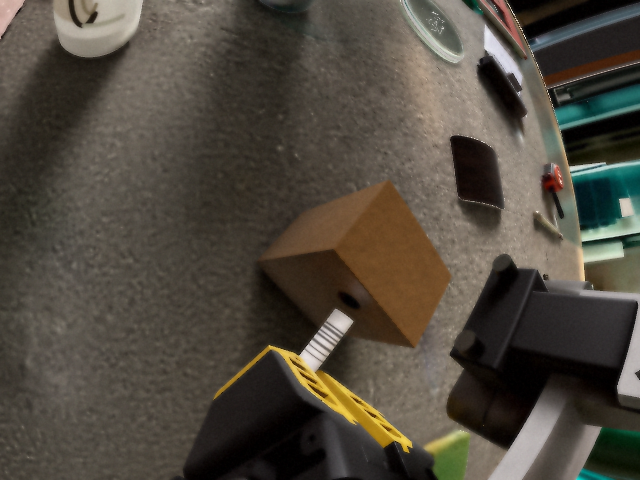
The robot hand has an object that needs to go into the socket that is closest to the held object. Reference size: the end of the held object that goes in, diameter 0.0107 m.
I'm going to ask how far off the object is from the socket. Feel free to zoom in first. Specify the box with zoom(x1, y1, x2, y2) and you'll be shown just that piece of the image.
zoom(290, 260, 400, 370)
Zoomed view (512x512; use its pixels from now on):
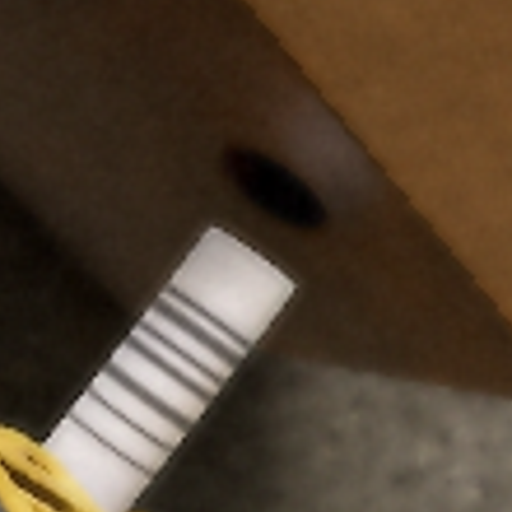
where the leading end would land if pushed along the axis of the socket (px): [301, 188]
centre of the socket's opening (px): [273, 188]
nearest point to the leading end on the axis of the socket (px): [224, 255]
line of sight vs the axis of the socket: 68°
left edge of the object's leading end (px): [210, 226]
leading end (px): [252, 257]
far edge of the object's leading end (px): [250, 260]

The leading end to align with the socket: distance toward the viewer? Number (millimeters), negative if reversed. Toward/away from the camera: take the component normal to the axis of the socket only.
-4.7

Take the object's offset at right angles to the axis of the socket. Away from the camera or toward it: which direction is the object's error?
Toward the camera.
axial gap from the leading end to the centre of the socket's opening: 9.4 mm

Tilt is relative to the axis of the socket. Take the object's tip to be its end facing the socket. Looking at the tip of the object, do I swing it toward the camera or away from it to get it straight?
Away

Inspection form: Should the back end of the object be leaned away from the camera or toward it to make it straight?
The back end should be leaned 15° toward the camera.
